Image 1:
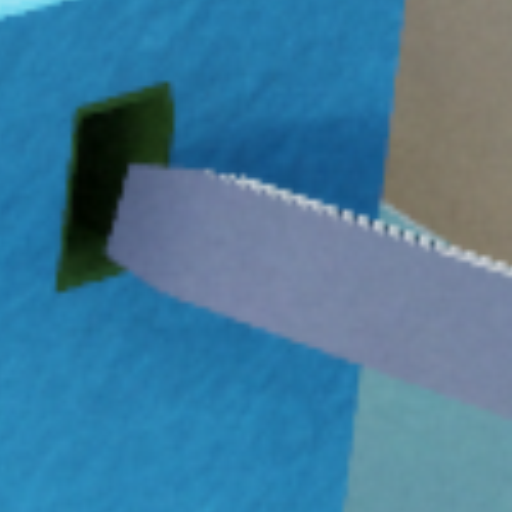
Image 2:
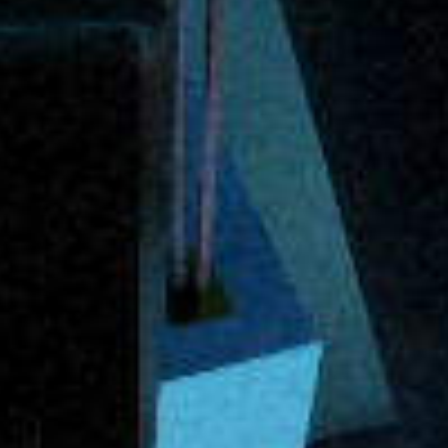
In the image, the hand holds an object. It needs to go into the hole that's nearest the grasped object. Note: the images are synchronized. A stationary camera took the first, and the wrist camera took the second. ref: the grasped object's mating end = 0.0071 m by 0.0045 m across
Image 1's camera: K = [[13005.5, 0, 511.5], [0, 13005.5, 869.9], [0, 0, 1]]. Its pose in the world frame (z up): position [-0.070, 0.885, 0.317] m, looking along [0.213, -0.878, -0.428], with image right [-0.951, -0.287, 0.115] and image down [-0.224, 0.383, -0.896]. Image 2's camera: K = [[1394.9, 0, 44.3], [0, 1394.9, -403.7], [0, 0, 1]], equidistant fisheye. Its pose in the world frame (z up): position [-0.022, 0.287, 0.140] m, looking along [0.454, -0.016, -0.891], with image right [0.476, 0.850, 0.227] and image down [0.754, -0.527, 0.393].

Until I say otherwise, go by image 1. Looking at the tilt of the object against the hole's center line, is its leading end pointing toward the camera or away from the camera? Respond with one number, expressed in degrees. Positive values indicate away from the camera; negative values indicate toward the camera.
1.3
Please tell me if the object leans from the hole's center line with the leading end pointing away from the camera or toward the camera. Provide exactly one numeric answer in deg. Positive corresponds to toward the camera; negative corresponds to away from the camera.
-1.3
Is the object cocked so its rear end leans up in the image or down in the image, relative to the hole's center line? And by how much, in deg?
up, 4.7 degrees
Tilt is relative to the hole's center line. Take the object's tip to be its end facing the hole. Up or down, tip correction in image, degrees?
Up 4.7°
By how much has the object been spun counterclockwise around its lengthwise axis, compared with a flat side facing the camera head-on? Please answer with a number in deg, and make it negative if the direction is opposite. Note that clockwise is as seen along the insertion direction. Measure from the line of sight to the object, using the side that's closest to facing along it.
6.2
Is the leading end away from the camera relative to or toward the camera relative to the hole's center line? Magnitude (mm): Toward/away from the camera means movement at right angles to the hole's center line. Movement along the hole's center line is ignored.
toward, 0.2 mm
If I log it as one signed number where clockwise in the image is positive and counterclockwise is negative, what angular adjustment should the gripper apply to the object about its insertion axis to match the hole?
-19.4°
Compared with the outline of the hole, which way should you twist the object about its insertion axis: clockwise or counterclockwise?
Twist it counterclockwise.
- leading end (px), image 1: [141, 213]
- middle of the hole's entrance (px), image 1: [116, 186]
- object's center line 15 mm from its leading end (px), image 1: [344, 286]
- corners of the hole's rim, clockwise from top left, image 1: [80, 117], [171, 91], [153, 253], [62, 281]
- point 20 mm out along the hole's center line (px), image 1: [380, 313]
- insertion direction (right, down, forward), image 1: [-0.72, -0.37, 0.58]
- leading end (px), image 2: [189, 269]
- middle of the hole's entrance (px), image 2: [186, 286]
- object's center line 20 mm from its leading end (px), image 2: [195, 165]
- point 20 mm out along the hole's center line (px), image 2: [190, 173]
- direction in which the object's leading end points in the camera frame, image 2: [0.04, 0.87, 0.49]
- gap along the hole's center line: 2.5 mm
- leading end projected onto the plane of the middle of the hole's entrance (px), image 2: [189, 282]
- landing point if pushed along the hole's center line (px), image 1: [108, 197]
